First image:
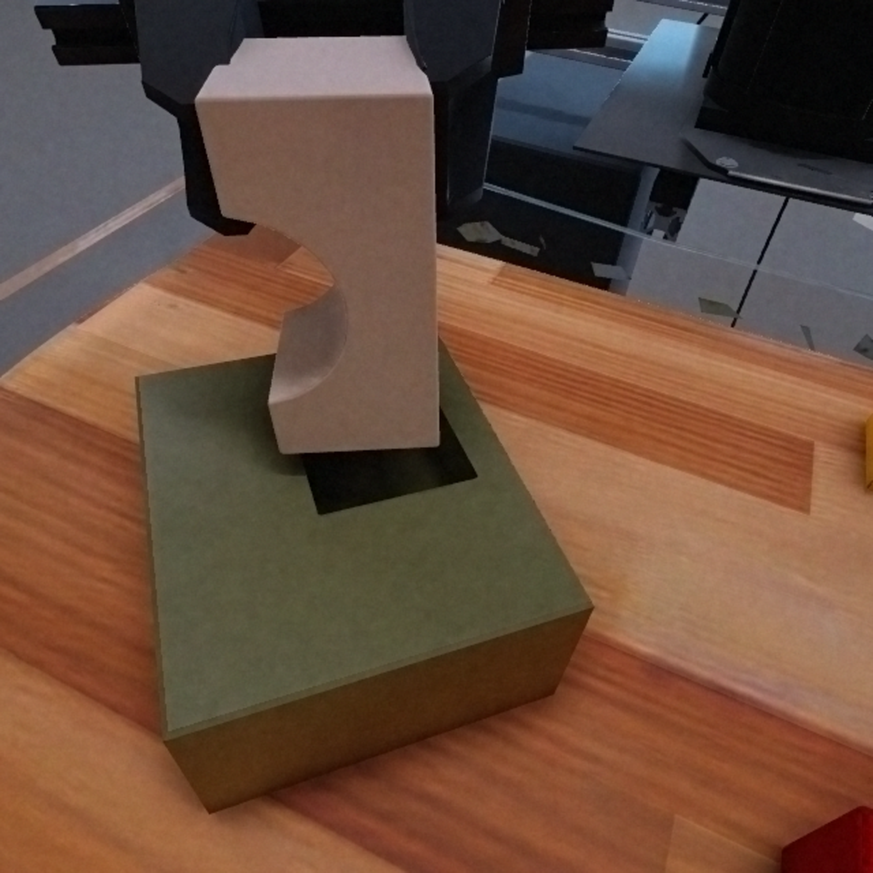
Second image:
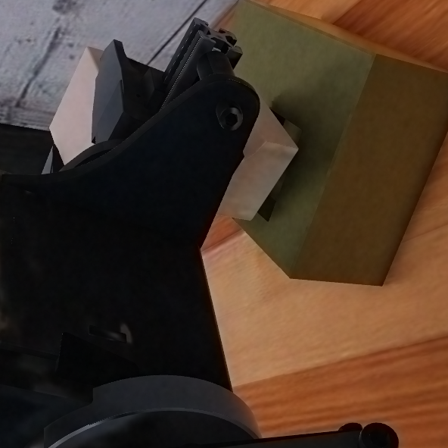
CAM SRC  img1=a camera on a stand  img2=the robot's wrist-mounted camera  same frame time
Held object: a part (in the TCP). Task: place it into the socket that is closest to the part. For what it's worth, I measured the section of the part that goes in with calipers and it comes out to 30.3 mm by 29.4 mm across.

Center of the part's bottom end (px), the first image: [361, 401]
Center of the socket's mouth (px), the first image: [378, 439]
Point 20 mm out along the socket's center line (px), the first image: [378, 365]
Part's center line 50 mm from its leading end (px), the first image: [336, 154]
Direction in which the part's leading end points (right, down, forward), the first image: [0.00, 0.73, 0.69]
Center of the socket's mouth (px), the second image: [260, 158]
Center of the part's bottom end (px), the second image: [255, 156]
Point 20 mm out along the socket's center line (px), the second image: [208, 149]
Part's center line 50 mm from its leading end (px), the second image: [117, 129]
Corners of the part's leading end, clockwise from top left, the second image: [259, 92], [300, 148], [251, 222], [216, 163]
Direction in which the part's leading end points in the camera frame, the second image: [0.85, 0.18, 0.50]
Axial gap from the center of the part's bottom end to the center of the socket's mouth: 0.61 cm
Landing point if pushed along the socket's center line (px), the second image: [270, 159]
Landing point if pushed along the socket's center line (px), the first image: [361, 422]
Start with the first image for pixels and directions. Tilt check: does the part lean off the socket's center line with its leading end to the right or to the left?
Right
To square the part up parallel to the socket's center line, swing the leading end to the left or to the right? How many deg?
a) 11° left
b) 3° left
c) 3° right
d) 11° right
b
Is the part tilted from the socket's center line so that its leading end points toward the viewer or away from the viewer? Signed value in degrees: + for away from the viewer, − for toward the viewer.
-3
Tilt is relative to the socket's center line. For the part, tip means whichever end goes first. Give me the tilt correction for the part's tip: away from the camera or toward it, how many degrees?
Away from the camera, 3°
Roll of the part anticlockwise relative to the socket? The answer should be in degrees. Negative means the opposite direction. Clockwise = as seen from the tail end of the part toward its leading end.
-16
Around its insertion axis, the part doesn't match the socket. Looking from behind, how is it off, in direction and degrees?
Clockwise by 16°
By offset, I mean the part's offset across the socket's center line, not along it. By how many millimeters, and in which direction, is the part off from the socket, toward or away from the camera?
4.9 mm away from the camera
